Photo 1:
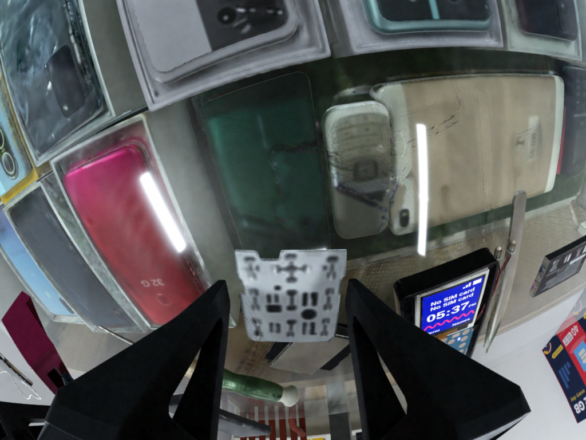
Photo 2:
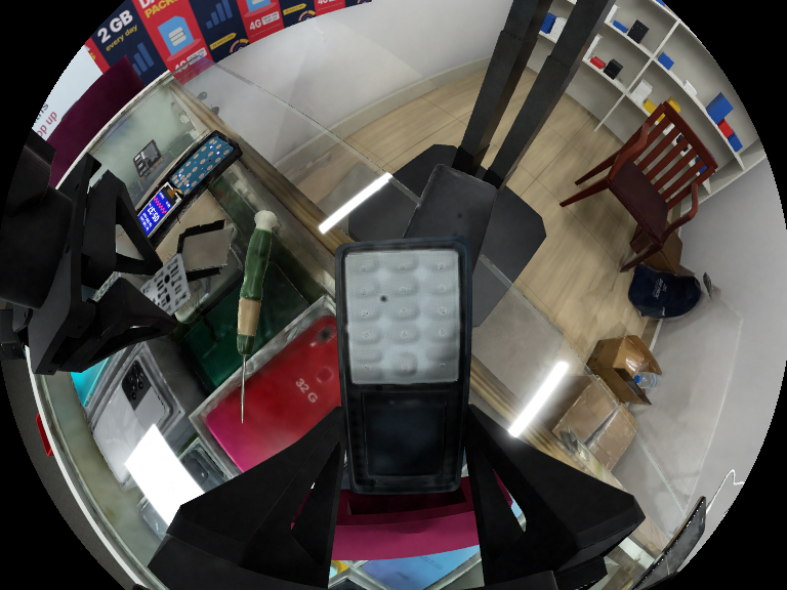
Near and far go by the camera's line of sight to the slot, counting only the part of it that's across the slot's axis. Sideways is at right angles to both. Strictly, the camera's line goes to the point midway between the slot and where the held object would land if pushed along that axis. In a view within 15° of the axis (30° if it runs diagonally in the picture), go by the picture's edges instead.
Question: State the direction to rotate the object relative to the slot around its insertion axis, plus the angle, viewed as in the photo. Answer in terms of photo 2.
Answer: counterclockwise, 6°
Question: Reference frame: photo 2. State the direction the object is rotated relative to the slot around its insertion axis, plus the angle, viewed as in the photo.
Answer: clockwise, 6°
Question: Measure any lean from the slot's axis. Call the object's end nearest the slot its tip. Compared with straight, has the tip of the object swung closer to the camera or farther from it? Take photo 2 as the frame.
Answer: closer
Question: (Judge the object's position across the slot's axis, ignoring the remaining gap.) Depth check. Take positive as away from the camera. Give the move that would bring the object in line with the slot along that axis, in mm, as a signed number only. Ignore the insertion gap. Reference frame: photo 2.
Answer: -3.6
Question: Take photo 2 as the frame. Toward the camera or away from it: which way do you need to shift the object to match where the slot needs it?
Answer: Toward
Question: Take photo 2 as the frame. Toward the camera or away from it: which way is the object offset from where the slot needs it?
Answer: Away
